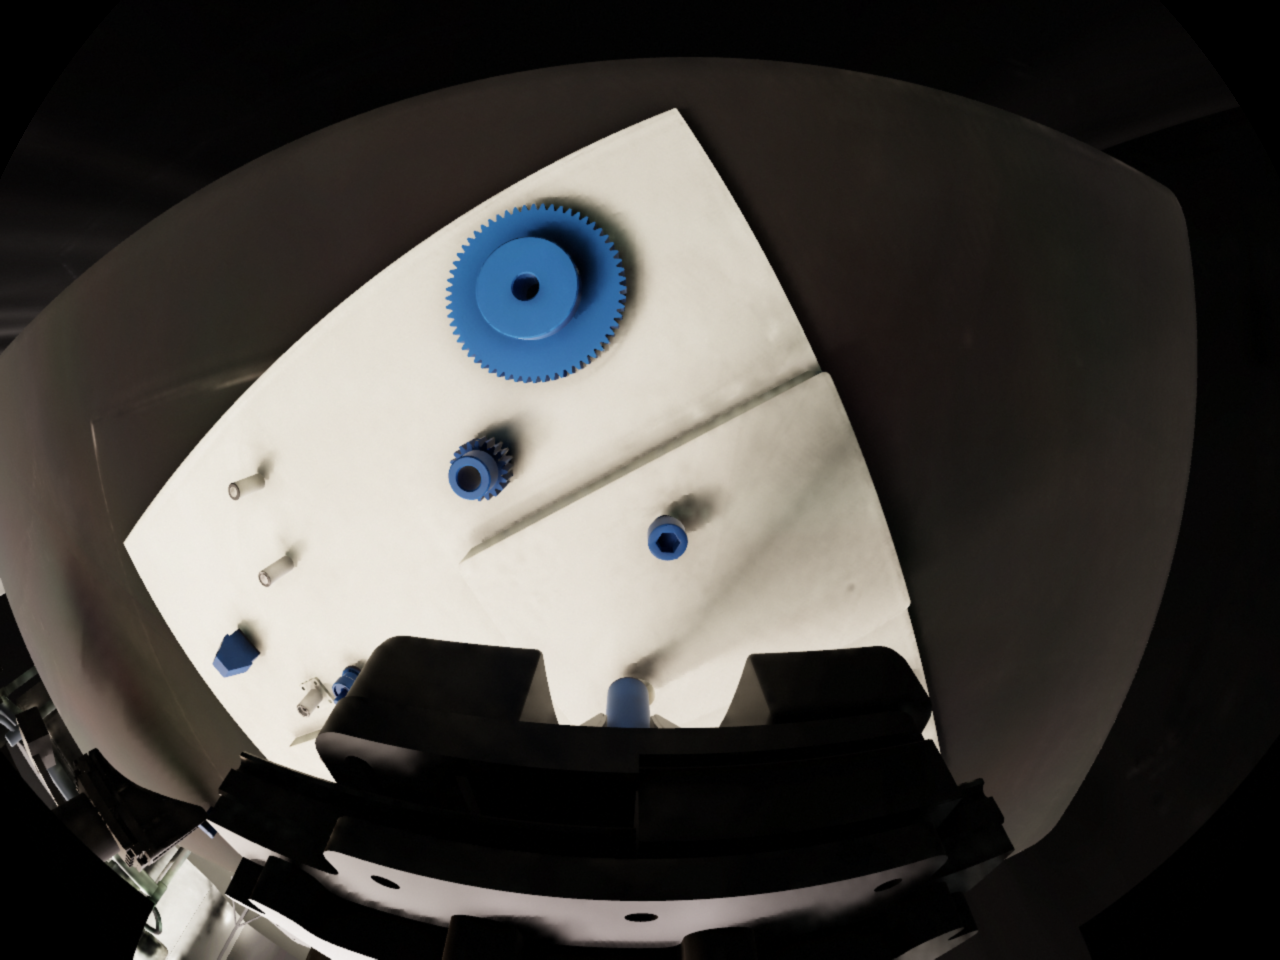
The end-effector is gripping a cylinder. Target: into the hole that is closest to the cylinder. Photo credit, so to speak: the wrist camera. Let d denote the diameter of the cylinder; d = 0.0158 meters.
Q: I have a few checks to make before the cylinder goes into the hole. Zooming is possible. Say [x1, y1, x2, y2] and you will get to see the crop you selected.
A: [560, 630, 690, 760]
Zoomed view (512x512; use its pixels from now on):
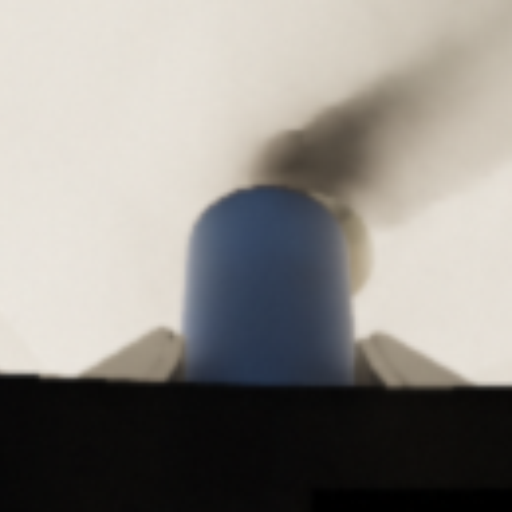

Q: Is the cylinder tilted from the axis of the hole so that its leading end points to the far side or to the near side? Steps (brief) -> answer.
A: If it were straight, the cylinder would be seen about 39° from end-on
It's seen about 30° from end-on
Its rear end leans 39 - 30 = 9° to the near side, so its leading end points to the far side
Answer: far side

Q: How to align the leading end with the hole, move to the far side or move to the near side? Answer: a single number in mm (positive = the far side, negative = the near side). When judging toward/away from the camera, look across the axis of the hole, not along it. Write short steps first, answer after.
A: Leading end at (267, 252), hole at (291, 256)
Gap along the axis ≈ 7.2 mm
Pushed straight in, it lands at (267, 208)
Its miss has a component of 47.7 px to the near side
Scale that way ≈ 7.49 px/mm
Offset = 47.7 / 7.49 = 6.4 mm
Answer: 6.4

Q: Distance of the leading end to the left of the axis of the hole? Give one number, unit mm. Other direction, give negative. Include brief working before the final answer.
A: Leading end at (267, 252), hole at (291, 256)
Gap along the axis ≈ 7.2 mm
Pushed straight in, it lands at (267, 208)
Its miss has a component of 23.7 px left
Scale that way ≈ 9.84 px/mm
Offset = 23.7 / 9.84 = 2.4 mm
Answer: 2.4
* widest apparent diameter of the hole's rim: 167 px
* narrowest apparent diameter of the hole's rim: 125 px
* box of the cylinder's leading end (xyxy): [186, 182, 348, 319]
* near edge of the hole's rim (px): (291, 191)
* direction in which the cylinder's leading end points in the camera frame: [-0.02, -0.08, 1.00]
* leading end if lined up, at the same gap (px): (292, 300)
